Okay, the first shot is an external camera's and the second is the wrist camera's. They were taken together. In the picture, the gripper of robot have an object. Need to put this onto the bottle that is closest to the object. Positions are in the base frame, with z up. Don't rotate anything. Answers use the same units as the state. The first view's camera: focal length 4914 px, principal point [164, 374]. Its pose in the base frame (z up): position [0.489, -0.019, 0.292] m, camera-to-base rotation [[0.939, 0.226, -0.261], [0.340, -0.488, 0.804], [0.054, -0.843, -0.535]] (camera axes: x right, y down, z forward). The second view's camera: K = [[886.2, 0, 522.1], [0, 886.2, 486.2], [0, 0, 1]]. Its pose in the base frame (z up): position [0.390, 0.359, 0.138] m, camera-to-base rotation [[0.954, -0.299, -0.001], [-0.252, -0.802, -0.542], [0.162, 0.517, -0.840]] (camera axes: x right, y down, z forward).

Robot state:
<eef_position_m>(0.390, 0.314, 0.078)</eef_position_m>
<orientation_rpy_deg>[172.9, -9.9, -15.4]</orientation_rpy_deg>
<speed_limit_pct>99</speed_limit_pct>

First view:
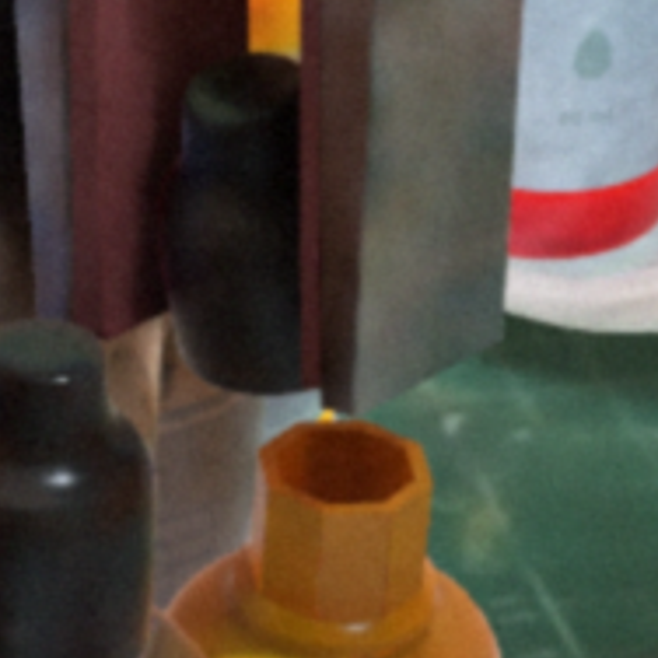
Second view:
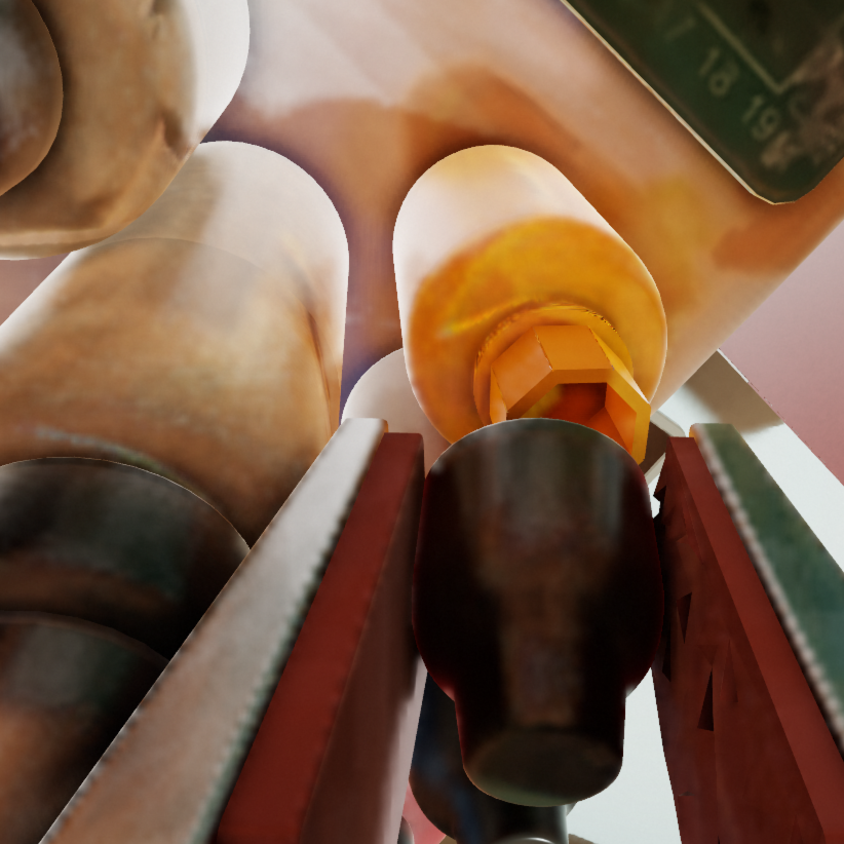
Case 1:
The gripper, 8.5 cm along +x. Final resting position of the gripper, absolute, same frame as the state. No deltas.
(0.475, 0.314, 0.078)
